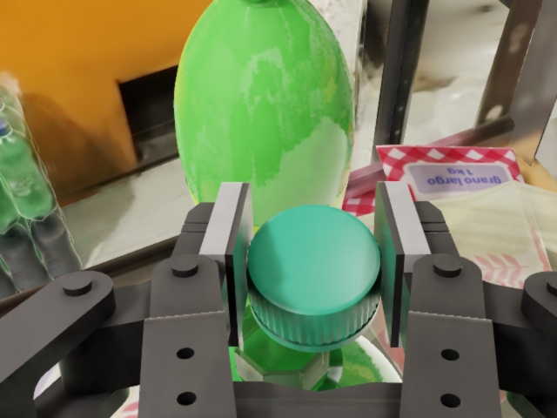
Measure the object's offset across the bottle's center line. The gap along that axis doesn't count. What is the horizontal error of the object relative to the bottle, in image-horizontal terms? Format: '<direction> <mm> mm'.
right 8 mm

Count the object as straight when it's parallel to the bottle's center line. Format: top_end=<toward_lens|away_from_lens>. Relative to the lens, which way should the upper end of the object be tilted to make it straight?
top_end=away_from_lens

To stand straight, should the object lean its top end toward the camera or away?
away

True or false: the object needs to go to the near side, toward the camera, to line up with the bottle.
True

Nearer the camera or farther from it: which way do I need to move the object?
Nearer the camera.

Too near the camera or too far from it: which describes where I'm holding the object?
Too far from it.
